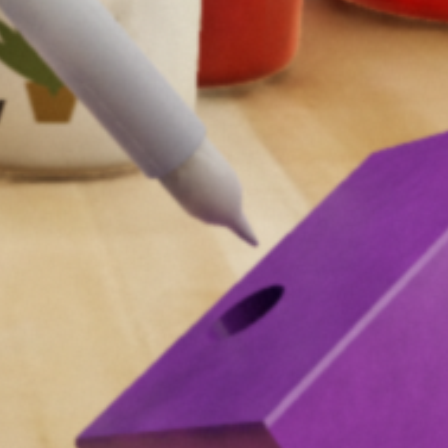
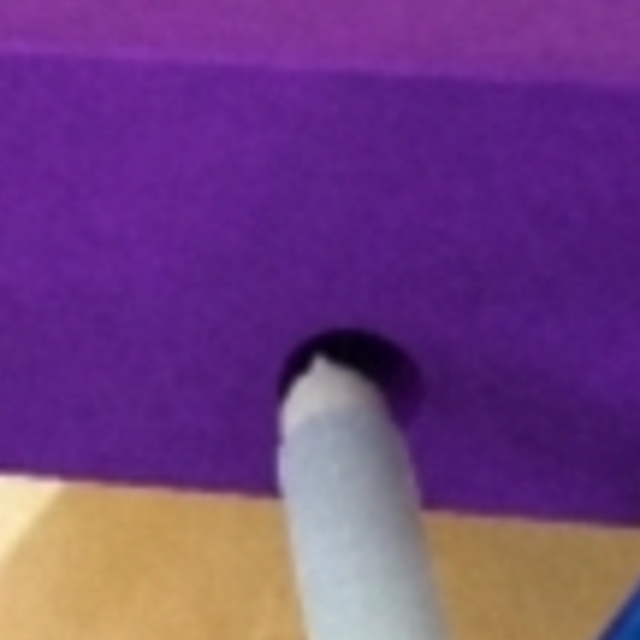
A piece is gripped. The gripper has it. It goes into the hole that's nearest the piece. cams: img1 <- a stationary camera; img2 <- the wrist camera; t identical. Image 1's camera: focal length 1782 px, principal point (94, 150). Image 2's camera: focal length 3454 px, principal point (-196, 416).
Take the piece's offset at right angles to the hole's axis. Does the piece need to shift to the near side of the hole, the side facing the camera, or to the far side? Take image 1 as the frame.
far
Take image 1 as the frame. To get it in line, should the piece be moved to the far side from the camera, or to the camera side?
To the far side from the camera, 5 mm.
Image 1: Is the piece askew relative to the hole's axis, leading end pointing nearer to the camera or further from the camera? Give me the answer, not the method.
further
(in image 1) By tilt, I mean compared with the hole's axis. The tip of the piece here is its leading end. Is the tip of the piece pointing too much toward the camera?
No
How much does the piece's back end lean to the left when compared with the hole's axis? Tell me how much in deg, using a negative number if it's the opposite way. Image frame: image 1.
6
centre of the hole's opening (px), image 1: (245, 312)
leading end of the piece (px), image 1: (256, 245)
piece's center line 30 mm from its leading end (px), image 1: (77, 37)
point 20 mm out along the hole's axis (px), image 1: (143, 163)
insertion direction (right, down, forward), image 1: [0.56, 0.81, 0.16]
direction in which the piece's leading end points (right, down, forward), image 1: [0.63, 0.71, 0.33]
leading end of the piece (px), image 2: (321, 359)
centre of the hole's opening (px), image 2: (350, 390)
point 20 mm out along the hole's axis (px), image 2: (322, 558)
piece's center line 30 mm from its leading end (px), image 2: (371, 594)
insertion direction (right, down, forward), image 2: [0.22, -0.55, 0.80]
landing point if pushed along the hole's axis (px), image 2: (331, 305)
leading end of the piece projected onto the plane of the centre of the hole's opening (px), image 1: (291, 297)
